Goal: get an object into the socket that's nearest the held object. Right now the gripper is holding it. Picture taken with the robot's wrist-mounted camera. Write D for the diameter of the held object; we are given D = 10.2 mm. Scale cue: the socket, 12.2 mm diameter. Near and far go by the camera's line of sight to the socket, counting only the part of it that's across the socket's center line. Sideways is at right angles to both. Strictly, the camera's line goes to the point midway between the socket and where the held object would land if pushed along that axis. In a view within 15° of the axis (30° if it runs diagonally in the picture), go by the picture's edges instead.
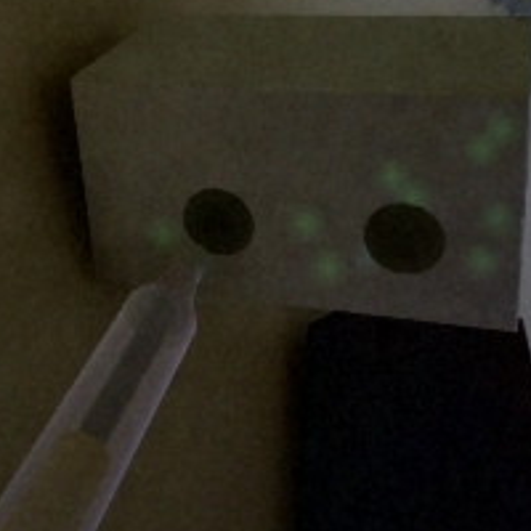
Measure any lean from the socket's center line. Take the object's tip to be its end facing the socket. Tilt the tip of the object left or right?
Right
